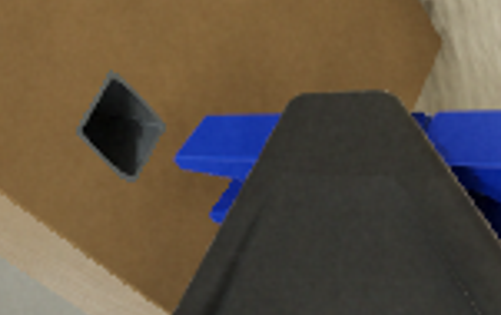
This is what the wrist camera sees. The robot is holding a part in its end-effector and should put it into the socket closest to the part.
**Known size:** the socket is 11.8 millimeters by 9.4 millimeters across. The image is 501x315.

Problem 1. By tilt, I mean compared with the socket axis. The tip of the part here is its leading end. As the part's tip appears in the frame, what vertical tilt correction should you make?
Tip tilted up

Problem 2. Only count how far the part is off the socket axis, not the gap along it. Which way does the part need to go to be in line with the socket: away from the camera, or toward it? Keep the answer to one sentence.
It needs to go away from the camera.

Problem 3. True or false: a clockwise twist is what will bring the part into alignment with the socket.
False

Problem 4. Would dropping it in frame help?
No

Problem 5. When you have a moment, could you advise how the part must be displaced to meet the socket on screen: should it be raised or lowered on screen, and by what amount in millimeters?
Raised, 3 mm

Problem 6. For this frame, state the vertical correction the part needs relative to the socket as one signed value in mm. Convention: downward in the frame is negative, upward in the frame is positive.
+3 mm

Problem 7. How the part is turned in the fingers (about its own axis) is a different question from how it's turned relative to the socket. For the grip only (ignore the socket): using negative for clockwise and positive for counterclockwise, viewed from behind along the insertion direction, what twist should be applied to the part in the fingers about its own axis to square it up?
17°

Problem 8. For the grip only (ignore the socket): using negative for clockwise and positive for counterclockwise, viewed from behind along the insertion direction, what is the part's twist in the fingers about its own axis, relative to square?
-17°

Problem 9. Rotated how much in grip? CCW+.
-17°
